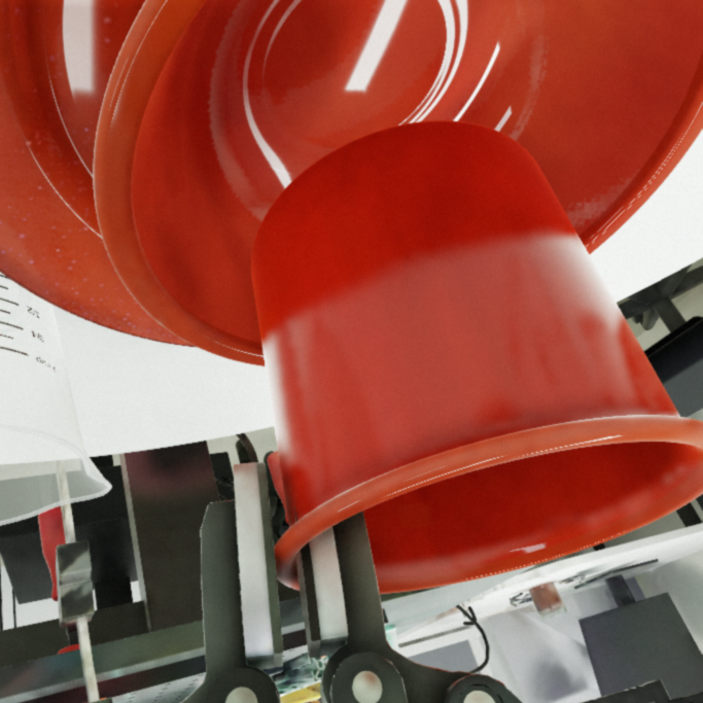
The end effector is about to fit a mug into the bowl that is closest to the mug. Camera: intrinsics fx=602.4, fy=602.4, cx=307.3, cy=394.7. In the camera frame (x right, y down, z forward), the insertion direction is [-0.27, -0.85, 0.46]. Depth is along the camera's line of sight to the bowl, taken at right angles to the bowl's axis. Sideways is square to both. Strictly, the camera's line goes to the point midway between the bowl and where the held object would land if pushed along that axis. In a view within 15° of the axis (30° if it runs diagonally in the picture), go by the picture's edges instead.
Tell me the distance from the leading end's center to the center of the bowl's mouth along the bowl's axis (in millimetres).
7.1
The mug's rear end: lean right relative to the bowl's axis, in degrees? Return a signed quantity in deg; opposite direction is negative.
-5
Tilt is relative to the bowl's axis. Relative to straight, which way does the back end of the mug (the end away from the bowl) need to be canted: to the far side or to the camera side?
Far side
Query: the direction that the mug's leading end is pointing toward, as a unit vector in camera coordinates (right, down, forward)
[-0.17, -0.85, 0.49]
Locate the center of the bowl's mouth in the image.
(420, 195)
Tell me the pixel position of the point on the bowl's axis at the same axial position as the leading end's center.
(430, 214)
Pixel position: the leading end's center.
(395, 247)
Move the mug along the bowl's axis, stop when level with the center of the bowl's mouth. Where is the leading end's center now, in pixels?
(386, 228)
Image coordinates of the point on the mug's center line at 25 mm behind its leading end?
(419, 319)
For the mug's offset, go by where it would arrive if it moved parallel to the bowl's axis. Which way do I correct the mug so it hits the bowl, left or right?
right
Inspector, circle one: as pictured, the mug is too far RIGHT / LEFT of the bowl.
Left
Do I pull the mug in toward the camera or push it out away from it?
Pull it in toward the camera, 5.3 mm.
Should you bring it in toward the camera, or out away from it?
In toward the camera
